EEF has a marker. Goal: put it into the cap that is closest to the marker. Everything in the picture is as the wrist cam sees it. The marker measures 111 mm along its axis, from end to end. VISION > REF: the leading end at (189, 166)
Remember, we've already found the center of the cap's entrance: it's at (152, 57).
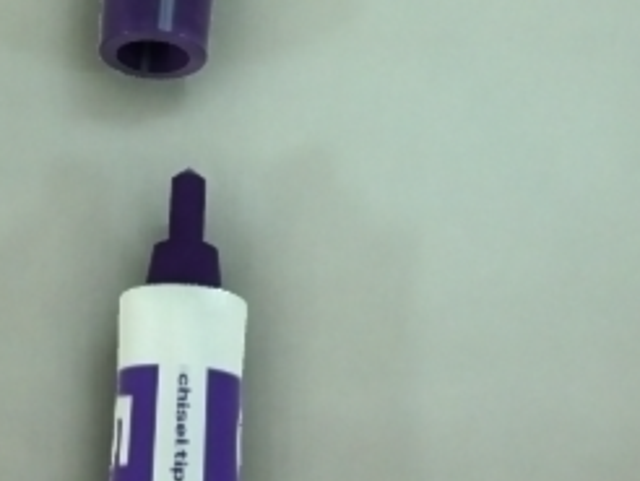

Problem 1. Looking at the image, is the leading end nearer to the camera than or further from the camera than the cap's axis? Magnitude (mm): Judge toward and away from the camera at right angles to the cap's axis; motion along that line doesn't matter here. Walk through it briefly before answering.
Leading end at (189, 166), cap at (152, 57)
Gap along the axis ≈ 17.3 mm
Pushed straight in, it lands at (196, 58)
Its miss has a component of 2.1 px nearer to the camera
Scale that way ≈ 2.93 px/mm
Offset = 2.1 / 2.93 = 0.7 mm
Final answer: Nearer, 0.7 mm
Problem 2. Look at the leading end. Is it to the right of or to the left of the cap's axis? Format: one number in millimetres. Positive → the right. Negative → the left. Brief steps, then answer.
Leading end at (189, 166), cap at (152, 57)
Gap along the axis ≈ 17.3 mm
Pushed straight in, it lands at (196, 58)
Its miss has a component of 43.4 px to the right
Scale that way ≈ 6.63 px/mm
Offset = 43.4 / 6.63 = 6.5 mm
Final answer: 6.5
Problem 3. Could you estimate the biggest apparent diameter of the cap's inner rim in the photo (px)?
74 px
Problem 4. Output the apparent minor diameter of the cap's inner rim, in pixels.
33 px
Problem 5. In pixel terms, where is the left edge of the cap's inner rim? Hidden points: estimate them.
(115, 54)
